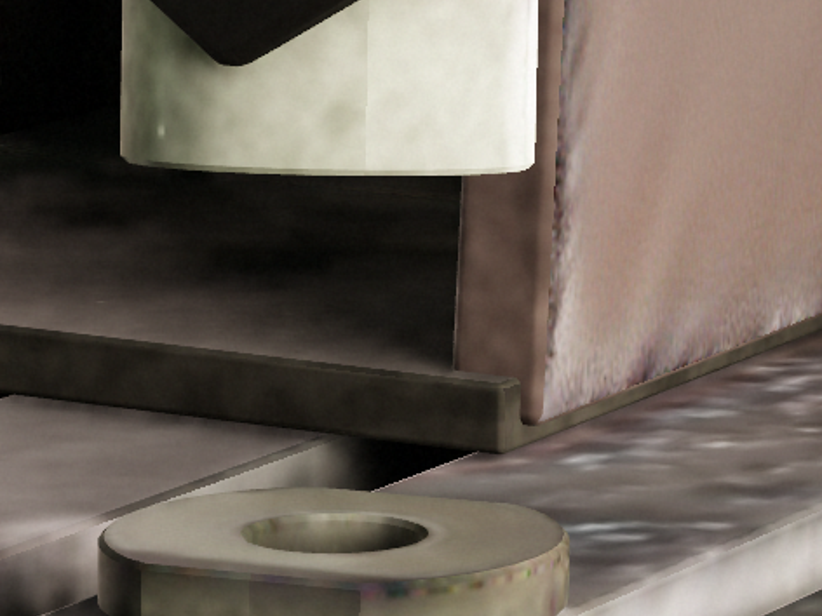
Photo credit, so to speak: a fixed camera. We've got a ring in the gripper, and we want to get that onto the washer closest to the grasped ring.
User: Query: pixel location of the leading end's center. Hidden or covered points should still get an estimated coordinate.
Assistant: (327, 164)
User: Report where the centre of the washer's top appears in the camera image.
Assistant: (334, 533)
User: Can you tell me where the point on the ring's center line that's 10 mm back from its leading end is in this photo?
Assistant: (329, 60)
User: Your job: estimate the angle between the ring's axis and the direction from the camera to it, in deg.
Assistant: 87
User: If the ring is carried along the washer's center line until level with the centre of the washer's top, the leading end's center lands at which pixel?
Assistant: (329, 533)
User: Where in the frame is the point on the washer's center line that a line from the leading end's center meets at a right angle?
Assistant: (332, 163)
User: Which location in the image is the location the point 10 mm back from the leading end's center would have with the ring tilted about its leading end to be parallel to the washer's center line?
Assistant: (327, 61)
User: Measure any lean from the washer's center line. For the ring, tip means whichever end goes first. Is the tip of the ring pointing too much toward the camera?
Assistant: Yes
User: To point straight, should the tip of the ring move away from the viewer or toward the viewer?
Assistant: away
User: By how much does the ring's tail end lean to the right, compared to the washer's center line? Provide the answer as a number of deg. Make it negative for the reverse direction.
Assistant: 1
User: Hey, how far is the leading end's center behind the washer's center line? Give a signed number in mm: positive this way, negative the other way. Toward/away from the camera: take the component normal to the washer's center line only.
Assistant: -0.1
